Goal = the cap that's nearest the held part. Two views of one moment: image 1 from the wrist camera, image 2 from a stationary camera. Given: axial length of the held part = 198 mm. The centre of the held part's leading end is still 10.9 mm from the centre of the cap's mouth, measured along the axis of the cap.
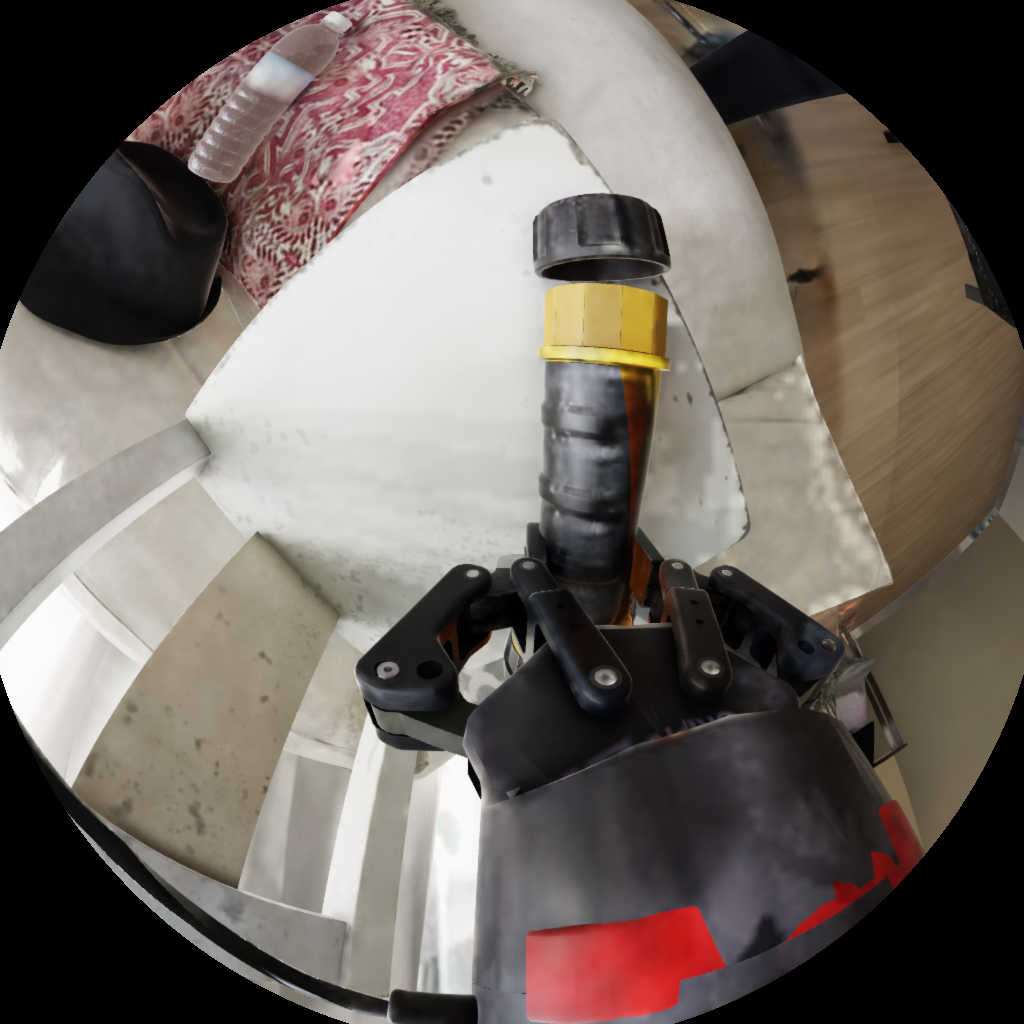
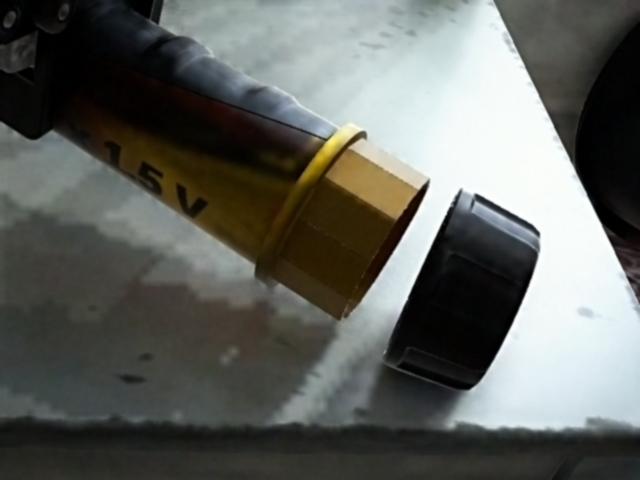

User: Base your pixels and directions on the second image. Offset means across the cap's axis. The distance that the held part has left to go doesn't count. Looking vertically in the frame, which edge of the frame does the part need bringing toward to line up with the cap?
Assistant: The bottom edge

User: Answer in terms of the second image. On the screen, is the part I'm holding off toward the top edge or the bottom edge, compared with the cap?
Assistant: top

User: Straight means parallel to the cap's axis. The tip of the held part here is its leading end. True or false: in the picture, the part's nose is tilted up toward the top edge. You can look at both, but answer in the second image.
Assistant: False

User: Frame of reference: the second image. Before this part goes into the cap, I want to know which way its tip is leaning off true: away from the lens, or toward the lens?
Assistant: Toward the lens

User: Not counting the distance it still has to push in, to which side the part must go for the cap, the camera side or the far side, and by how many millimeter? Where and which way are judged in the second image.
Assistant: To the far side, 2 mm.

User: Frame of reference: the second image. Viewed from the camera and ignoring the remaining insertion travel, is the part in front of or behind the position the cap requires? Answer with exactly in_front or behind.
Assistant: in_front
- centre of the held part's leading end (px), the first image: x=607, y=297
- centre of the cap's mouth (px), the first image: x=602, y=271
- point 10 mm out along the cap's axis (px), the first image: x=605, y=295
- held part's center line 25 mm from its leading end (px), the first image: x=604, y=360
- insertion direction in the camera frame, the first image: [-0.10, -0.90, -0.43]
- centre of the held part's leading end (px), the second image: x=386, y=252
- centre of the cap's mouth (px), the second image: x=420, y=273
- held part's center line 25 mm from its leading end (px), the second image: x=308, y=204
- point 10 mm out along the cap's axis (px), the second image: x=386, y=258
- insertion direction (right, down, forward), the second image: [0.91, 0.41, -0.10]
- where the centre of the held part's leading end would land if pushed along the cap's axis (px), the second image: x=422, y=268
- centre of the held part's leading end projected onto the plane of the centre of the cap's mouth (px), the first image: x=604, y=270

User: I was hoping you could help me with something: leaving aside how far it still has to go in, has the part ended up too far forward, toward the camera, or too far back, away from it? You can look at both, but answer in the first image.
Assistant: forward

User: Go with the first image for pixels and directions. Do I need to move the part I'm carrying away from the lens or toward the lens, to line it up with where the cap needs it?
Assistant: I need to move it away from the lens.
